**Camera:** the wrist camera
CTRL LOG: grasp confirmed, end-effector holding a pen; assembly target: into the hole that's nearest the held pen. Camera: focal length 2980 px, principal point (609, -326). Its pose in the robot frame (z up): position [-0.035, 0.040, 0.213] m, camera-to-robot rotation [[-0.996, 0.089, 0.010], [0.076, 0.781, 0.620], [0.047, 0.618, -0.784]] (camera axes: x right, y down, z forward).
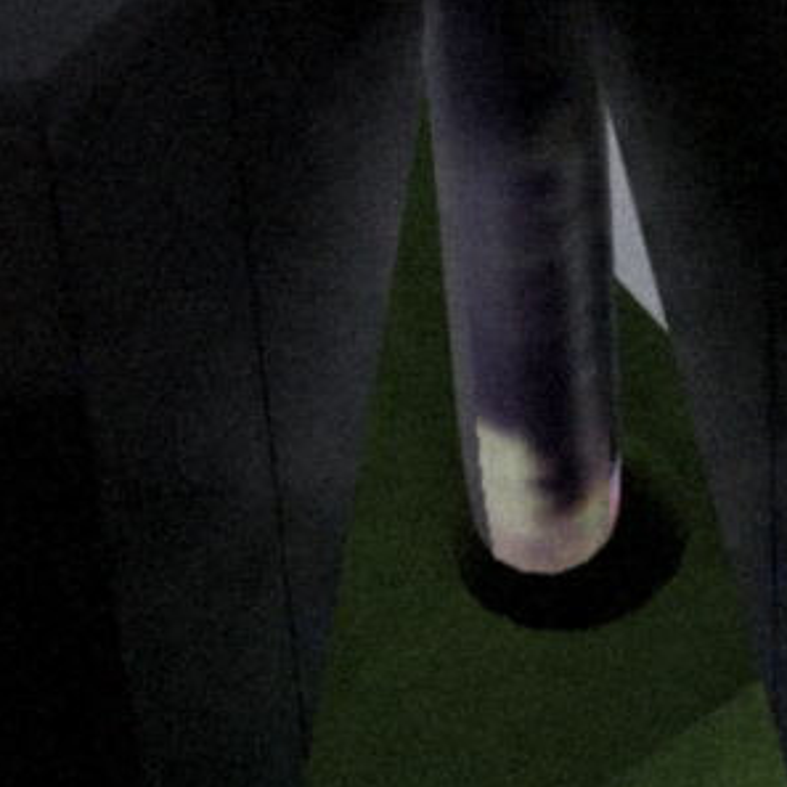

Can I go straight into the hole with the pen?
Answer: No. Tilt the pen's rear end 3° left and 7° to the far side, pivoting on its leading end. Then slide it straight in.
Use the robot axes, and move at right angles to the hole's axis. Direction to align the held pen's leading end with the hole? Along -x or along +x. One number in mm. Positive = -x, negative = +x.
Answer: 1.6
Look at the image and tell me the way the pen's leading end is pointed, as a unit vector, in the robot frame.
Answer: [0.05, 0.99, -0.12]
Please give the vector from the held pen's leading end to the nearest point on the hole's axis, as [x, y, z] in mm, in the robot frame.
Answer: [-1.6, 0.0, 0.4]
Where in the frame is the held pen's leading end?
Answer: (545, 516)
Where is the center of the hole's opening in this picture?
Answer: (570, 524)
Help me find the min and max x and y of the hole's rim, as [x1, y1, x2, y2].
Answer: [450, 425, 690, 630]
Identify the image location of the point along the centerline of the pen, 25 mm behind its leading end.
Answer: (531, 305)
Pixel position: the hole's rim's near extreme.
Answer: (589, 629)
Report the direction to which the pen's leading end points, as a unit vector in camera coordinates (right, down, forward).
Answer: [0.02, 0.71, 0.71]
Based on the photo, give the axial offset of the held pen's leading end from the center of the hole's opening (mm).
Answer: 0.6 mm
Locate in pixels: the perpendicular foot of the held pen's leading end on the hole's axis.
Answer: (569, 519)
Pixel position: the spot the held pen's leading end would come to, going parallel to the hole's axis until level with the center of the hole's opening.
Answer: (546, 521)
